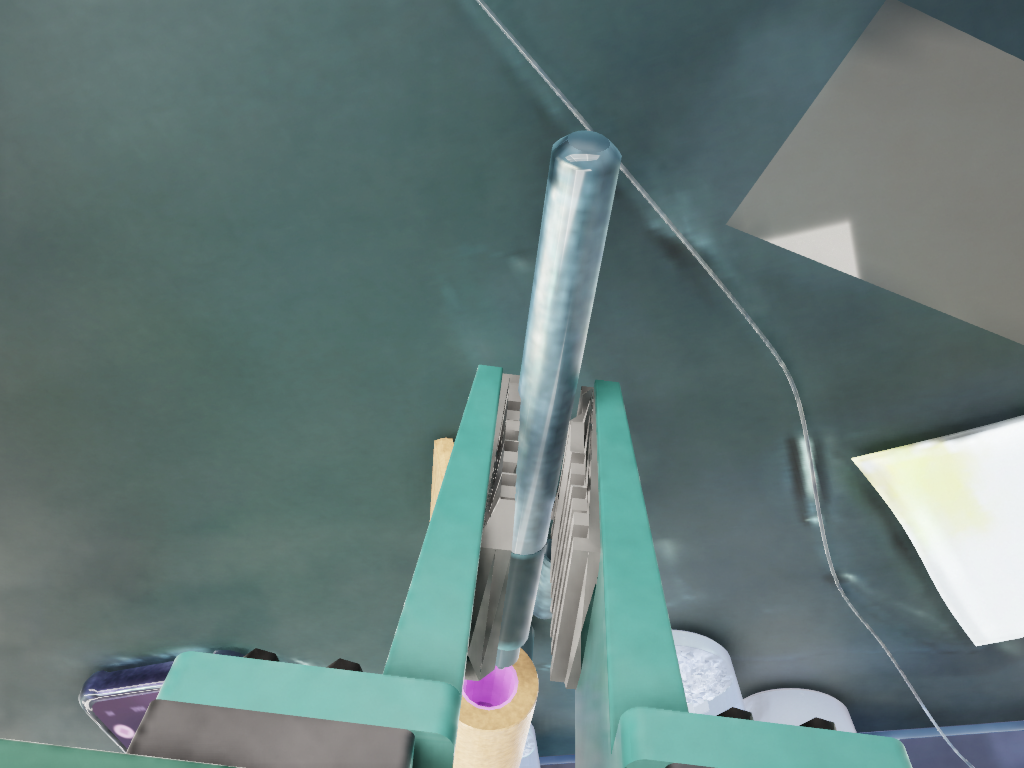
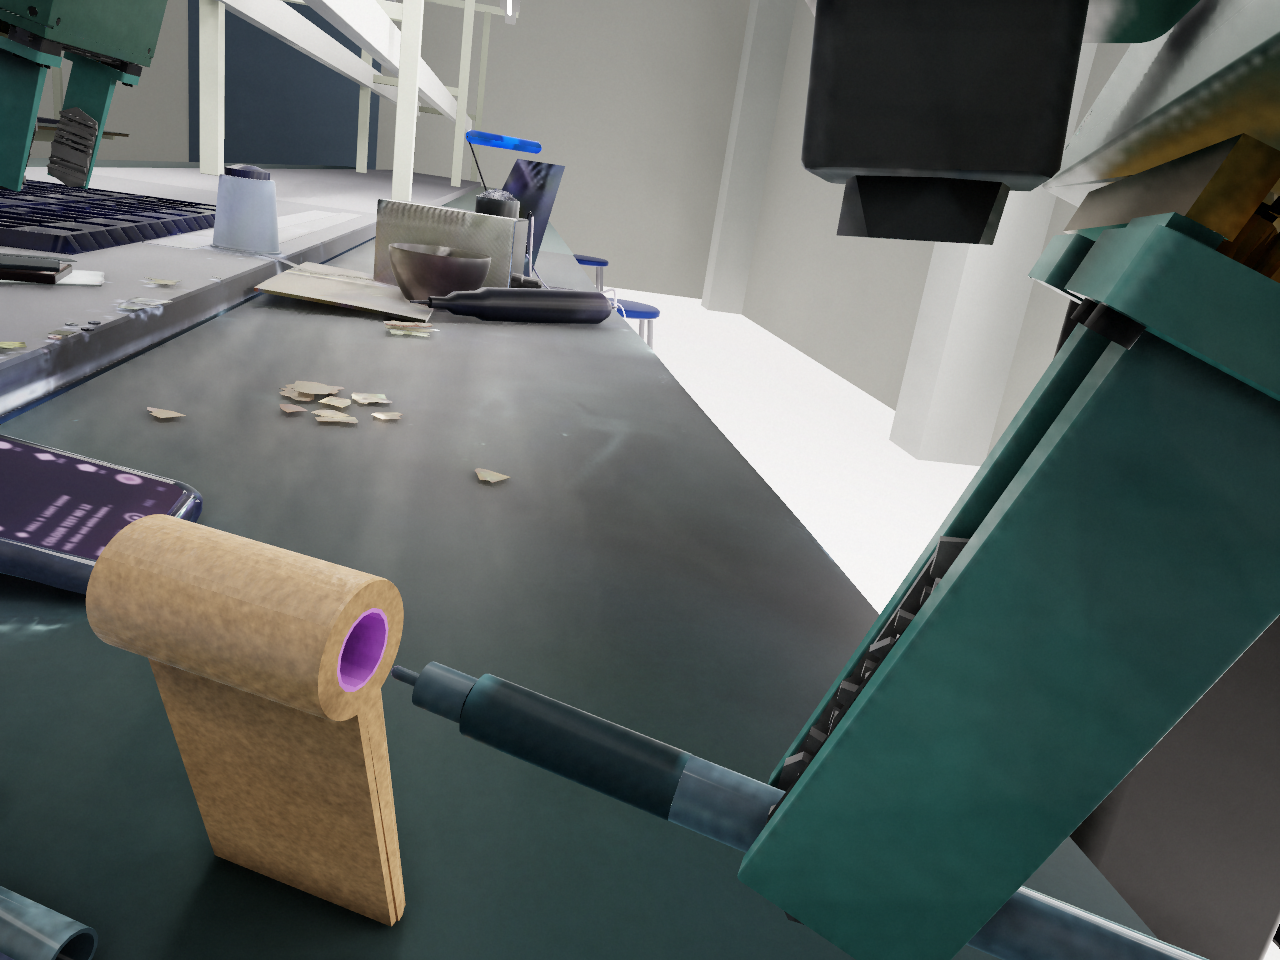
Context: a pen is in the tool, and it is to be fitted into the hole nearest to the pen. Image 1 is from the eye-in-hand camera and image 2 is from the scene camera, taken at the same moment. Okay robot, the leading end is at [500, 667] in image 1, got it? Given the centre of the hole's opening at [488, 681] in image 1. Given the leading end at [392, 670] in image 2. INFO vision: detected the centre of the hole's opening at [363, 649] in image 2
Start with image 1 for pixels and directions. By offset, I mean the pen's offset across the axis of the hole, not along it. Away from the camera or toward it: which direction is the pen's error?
Away from the camera.
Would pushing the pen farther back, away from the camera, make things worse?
Yes
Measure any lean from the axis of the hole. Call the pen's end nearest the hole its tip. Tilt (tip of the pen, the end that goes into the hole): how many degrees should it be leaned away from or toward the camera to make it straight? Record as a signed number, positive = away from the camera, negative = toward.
5°
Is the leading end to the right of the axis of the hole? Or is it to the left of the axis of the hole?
right
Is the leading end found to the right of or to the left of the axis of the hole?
right
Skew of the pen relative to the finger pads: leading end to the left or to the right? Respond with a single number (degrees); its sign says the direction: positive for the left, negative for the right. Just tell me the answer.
0
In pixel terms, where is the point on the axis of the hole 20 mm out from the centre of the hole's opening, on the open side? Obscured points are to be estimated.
[495, 637]
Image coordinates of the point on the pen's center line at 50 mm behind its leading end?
[525, 518]
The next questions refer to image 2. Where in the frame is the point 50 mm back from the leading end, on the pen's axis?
[712, 800]
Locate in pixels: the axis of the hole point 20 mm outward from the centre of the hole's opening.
[482, 687]
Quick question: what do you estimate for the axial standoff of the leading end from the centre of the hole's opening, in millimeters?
6.3 mm
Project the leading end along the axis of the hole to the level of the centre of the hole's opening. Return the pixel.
[355, 658]
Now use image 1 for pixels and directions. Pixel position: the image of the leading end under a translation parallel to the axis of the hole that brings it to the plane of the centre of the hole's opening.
[498, 680]
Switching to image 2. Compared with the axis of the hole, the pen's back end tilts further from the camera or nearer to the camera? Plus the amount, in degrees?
further, 3 degrees
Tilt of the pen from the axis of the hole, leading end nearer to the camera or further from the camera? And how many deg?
nearer, 3 degrees
